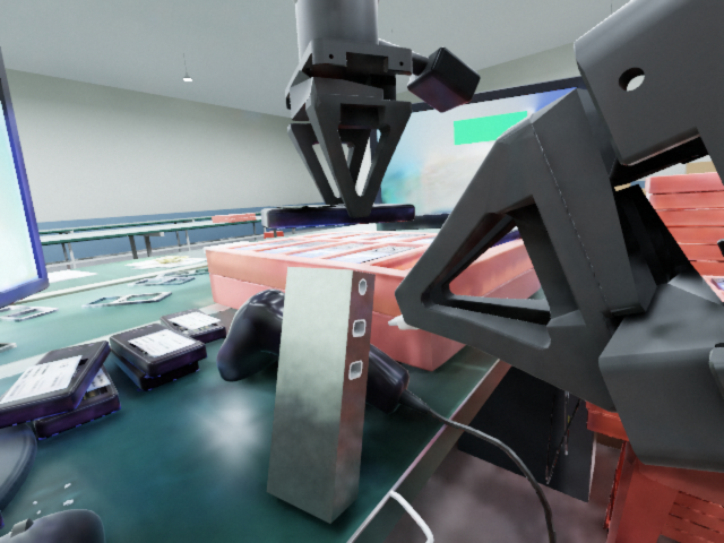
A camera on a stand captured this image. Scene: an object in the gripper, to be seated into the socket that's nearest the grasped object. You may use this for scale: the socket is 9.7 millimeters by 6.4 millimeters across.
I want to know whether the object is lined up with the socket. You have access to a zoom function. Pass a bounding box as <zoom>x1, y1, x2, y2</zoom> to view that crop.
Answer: <zoom>320, 250, 440, 370</zoom>
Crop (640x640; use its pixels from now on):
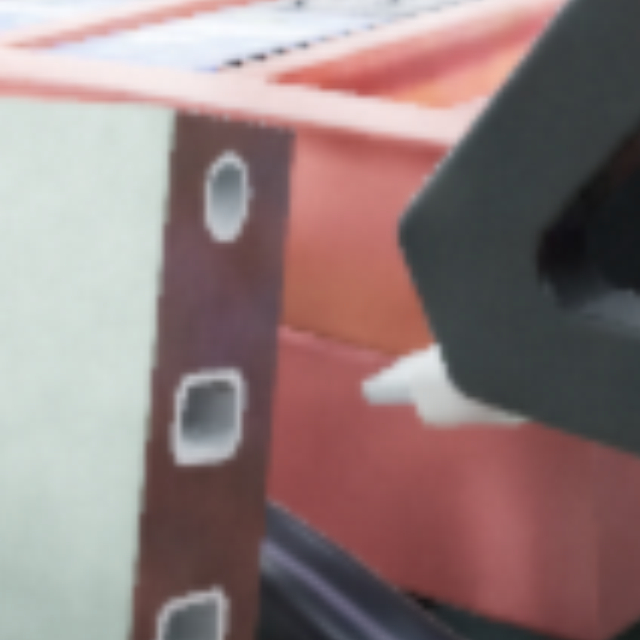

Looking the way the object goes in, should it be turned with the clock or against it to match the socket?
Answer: With it

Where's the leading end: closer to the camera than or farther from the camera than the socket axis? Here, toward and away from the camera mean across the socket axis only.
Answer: closer

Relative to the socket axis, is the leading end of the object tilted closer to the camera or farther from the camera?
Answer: farther

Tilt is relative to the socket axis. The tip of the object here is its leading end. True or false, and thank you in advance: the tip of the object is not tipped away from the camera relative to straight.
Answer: False

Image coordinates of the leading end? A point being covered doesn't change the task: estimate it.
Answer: [387, 378]

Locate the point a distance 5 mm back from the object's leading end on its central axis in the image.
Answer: [433, 377]

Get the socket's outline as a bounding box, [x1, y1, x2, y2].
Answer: [180, 379, 236, 456]

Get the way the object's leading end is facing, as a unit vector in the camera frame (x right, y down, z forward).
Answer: [-0.67, 0.13, 0.73]

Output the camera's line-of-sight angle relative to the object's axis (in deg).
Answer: 47

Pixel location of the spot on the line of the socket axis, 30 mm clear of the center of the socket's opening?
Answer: [531, 464]

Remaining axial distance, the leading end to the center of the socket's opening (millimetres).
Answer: 18.2 mm

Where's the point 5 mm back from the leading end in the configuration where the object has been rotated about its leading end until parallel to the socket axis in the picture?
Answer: [443, 386]

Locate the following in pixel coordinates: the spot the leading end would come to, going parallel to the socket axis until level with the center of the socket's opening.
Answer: [197, 354]
